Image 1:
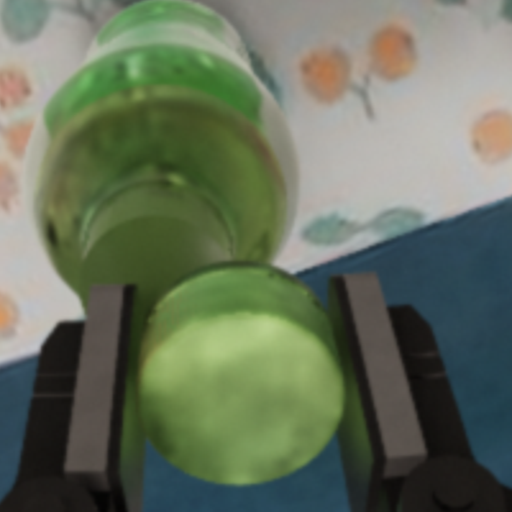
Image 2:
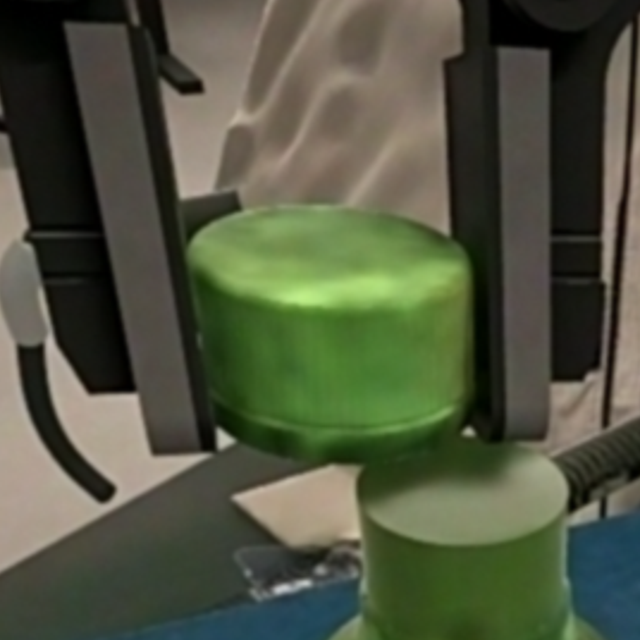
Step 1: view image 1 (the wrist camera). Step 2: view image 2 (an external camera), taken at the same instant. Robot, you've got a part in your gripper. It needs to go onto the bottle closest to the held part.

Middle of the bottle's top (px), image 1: (156, 289)
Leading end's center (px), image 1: (237, 348)
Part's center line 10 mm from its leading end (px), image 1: (239, 380)
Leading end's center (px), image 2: (342, 402)
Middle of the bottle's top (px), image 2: (462, 485)
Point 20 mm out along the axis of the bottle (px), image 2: (456, 315)
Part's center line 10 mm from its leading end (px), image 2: (336, 314)
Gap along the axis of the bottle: 8 mm
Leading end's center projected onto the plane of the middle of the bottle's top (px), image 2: (349, 462)
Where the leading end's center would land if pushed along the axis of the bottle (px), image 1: (234, 326)

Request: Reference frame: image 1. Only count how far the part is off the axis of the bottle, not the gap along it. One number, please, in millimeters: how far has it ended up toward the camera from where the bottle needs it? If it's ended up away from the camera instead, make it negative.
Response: -7 mm

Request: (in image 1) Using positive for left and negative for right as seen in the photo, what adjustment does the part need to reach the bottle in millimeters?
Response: +12 mm

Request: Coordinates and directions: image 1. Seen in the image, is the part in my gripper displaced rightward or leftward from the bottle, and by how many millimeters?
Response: Rightward, 12 mm

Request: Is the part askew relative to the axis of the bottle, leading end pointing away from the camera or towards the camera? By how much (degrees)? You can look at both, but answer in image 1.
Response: 0°

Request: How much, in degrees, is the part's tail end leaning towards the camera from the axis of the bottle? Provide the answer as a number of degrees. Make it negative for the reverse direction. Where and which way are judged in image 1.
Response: 0

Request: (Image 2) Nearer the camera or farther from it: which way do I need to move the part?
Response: Nearer the camera.

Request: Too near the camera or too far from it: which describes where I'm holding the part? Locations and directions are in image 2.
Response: Too far from it.
